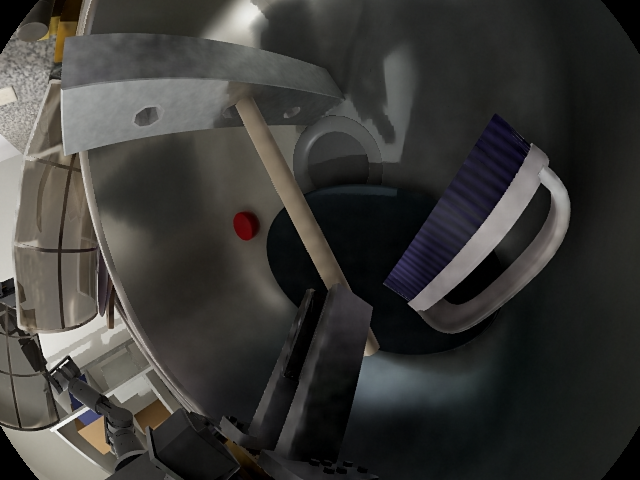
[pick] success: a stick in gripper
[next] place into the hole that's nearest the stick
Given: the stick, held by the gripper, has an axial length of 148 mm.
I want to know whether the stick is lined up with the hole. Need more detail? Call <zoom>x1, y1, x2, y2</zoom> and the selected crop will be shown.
<zoom>200, 40, 300, 140</zoom>
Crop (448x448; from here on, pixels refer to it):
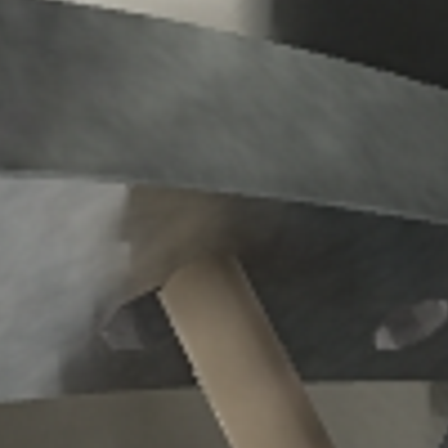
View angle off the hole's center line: 59°

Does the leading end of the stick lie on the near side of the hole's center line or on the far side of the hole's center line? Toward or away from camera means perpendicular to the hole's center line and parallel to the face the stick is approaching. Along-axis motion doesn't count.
Near side

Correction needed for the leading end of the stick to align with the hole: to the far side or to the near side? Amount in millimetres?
4 mm to the far side
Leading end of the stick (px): [200, 283]
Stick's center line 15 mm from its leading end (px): [247, 378]
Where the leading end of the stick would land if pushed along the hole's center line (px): [197, 277]
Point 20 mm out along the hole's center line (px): [213, 445]
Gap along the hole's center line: 1 mm

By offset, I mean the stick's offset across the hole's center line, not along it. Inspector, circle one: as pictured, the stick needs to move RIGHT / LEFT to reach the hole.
Left

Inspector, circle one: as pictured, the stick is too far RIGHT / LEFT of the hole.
Right
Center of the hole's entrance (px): [151, 318]
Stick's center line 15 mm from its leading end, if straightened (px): [248, 378]
